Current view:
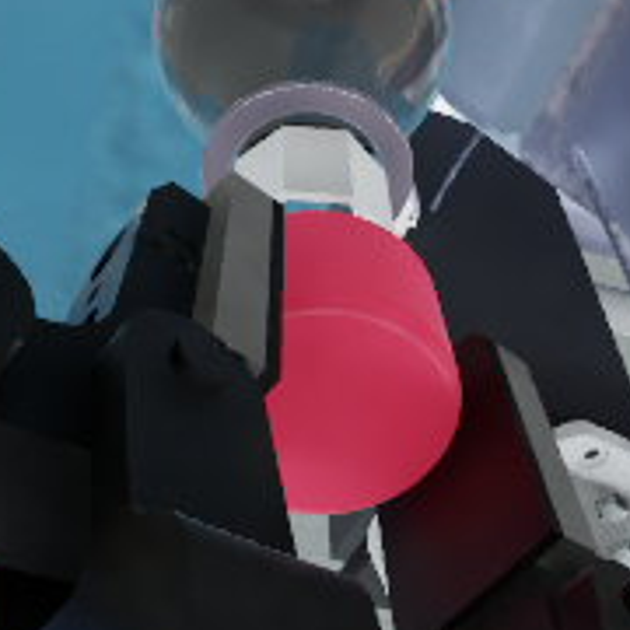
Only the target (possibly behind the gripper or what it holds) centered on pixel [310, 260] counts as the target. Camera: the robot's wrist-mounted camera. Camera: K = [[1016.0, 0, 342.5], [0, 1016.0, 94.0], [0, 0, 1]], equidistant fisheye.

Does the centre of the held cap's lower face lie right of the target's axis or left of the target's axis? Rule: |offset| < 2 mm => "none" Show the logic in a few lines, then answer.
Leading end at (315, 320), target at (310, 260)
Gap along the axis ≈ 19.9 mm
Pushed straight on, it lands at (311, 226)
Its miss has a component of 3.0 px right
Scale that way ≈ 7.11 px/mm
Offset = 3.0 / 7.11 = 0.4 mm
=> none
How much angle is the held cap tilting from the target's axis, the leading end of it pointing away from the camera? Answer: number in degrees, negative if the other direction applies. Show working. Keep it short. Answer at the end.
Leading end at (315, 320)
20 mm back along its center line: (322, 417)
If it were straight, that would be at (321, 440)
The difference has a component of 21.3 px closer to the camera
At about 6.22 px/mm, that's 21.3 / 6.22 = 3.4 mm
Its back end leans asin(3.4 / 20) = 10° that way, so its leading end points farther from the camera
=> 10
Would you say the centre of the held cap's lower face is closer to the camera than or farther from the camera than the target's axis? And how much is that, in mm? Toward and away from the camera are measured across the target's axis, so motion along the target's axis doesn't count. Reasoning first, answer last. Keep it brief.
Leading end at (315, 320), target at (310, 260)
Gap along the axis ≈ 19.9 mm
Pushed straight on, it lands at (311, 226)
Its miss has a component of 34.2 px closer to the camera
Scale that way ≈ 5.67 px/mm
Offset = 34.2 / 5.67 = 6.0 mm
=> 6.0 mm closer
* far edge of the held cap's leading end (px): (320, 417)
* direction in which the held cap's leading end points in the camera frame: [-0.06, -0.32, 0.95]
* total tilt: 10°
